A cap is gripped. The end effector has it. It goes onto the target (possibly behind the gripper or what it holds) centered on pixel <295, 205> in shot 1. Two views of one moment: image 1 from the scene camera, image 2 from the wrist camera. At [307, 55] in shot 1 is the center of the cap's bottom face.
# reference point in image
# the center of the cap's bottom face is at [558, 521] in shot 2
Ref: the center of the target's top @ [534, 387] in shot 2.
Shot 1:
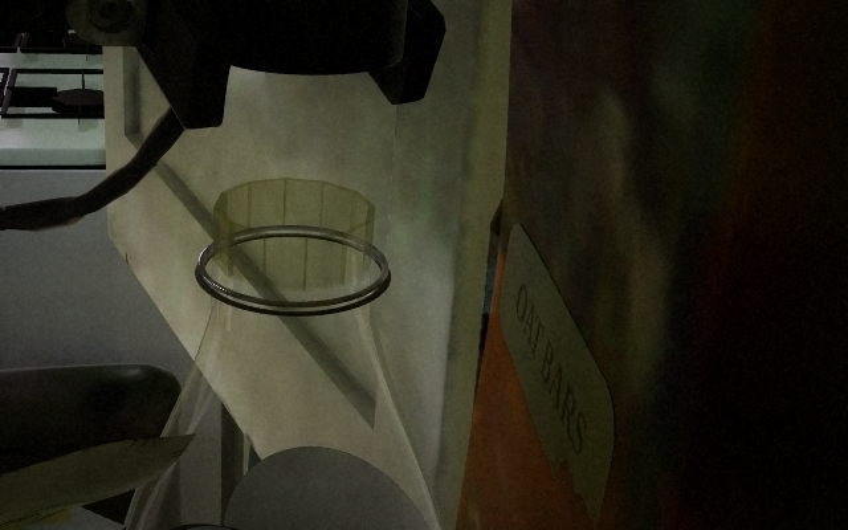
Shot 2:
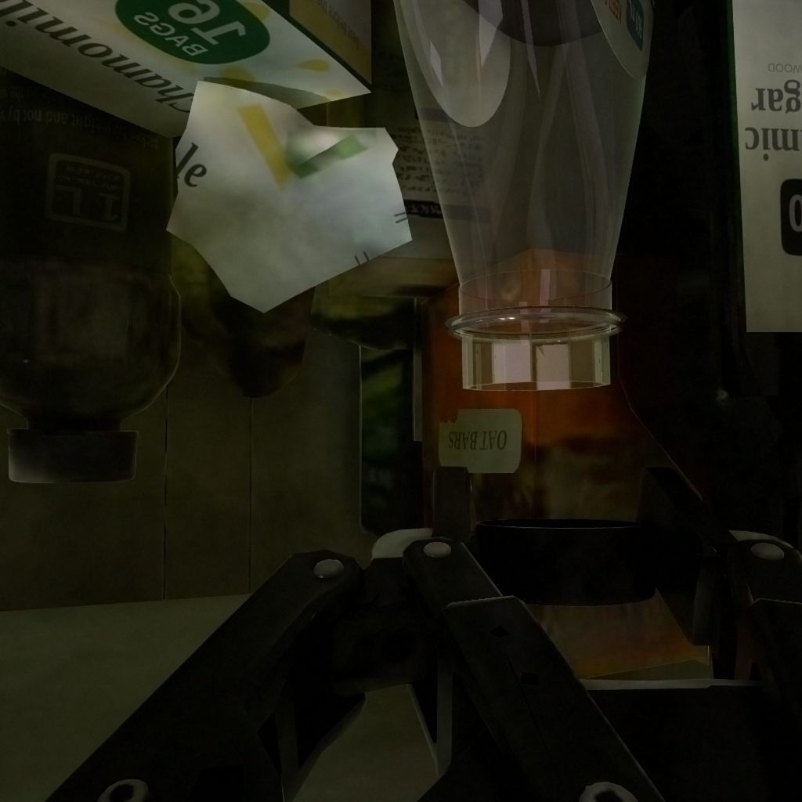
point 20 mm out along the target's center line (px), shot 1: [298, 113]
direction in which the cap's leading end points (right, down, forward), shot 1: [-0.05, 0.93, 0.36]
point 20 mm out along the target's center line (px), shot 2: [535, 474]
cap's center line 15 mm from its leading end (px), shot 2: [560, 590]
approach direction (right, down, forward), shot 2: [0.00, -1.00, 0.05]
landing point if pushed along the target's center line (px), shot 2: [556, 385]
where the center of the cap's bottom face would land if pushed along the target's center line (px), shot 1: [303, 195]
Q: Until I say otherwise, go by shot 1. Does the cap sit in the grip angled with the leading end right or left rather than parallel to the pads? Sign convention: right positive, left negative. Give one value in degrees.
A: -1
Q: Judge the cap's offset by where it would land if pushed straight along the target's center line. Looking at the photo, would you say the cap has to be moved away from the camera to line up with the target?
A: No
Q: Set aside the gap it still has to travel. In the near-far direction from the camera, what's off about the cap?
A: It's too far from the camera.
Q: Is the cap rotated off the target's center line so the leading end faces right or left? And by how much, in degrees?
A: right, 1°
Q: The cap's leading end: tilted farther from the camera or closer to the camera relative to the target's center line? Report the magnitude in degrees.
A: closer, 3°
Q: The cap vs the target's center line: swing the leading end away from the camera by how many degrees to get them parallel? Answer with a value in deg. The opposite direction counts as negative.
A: +3
